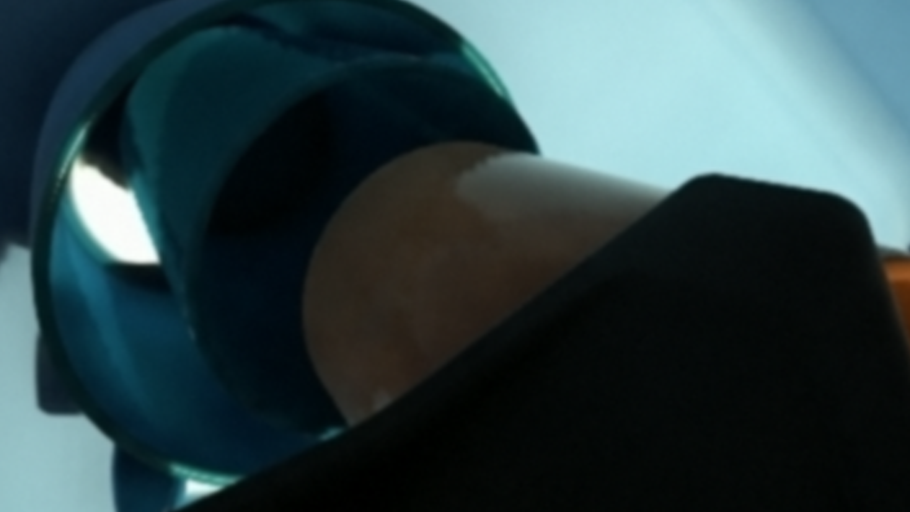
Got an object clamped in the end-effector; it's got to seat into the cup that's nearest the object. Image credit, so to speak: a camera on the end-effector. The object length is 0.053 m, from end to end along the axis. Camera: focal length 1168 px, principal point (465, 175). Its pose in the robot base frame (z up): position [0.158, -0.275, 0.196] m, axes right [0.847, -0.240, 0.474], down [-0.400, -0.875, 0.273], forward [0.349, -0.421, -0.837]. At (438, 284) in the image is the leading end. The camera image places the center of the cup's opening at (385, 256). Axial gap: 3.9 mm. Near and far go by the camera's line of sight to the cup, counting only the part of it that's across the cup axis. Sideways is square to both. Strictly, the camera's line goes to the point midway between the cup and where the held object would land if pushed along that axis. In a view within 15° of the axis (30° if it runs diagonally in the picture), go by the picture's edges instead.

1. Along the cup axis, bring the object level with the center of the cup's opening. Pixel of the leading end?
(421, 271)
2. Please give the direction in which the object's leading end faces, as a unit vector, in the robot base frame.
[-0.03, 0.00, -1.00]
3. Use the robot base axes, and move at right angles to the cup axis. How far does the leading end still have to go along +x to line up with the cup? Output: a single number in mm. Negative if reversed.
-3.3
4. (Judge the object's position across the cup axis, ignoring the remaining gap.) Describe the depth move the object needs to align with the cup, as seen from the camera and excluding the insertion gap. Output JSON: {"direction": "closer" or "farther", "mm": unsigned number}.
{"direction": "closer", "mm": 4.6}
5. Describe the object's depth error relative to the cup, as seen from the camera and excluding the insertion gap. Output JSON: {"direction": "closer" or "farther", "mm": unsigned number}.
{"direction": "farther", "mm": 4.6}
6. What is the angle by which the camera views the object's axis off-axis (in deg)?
36°
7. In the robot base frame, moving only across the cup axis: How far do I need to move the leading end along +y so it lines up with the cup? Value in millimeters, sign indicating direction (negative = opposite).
3.4
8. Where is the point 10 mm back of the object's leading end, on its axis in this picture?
(489, 320)
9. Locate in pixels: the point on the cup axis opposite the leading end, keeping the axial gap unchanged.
(401, 269)
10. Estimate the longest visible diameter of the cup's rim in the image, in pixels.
377 px
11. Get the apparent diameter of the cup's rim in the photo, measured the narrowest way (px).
317 px
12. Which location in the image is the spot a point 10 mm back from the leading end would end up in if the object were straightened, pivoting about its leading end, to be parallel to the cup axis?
(486, 321)
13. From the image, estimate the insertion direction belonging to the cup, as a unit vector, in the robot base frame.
[0.00, 0.00, -1.00]
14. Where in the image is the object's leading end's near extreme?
(335, 202)
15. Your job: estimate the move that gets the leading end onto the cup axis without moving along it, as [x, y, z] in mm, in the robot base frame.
[-3.3, 3.4, 0.0]
